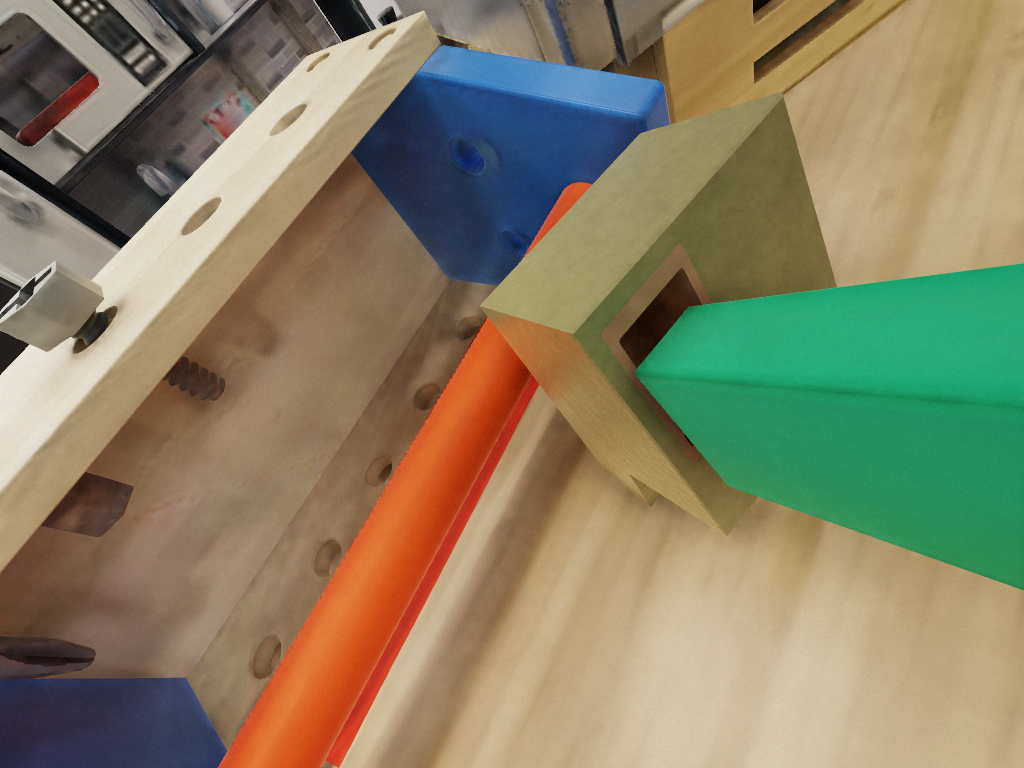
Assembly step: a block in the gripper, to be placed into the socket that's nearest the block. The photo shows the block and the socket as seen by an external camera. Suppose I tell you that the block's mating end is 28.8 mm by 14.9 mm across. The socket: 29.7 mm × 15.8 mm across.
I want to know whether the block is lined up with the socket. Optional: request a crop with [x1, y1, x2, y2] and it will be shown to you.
[494, 120, 1024, 650]
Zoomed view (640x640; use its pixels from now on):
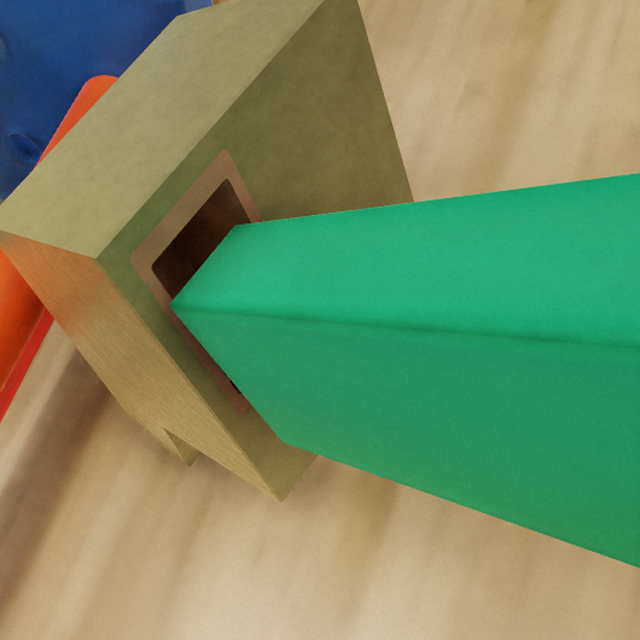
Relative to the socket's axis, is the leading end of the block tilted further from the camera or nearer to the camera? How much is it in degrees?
10 degrees further
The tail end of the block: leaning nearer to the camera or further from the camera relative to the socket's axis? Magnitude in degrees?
10 degrees nearer
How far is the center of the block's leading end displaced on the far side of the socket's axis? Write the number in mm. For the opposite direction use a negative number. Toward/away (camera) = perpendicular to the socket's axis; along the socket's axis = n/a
2.7
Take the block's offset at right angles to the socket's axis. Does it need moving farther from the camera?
No.
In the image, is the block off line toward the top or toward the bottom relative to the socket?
Toward the bottom
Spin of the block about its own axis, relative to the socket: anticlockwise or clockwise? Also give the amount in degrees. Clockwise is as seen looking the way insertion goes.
2 degrees clockwise
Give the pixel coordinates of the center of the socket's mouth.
(234, 296)
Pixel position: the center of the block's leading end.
(259, 338)
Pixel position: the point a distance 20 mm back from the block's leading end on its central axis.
(409, 358)
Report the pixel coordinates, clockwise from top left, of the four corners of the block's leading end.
(234, 223), (338, 366), (282, 443), (165, 304)
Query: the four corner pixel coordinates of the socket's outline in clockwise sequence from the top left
(227, 176), (300, 319), (239, 395), (149, 266)
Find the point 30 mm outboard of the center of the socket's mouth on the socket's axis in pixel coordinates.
(492, 371)
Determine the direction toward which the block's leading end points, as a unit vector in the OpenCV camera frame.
[-0.35, -0.07, 0.93]
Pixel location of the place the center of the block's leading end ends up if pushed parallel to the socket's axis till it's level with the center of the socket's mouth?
(234, 329)
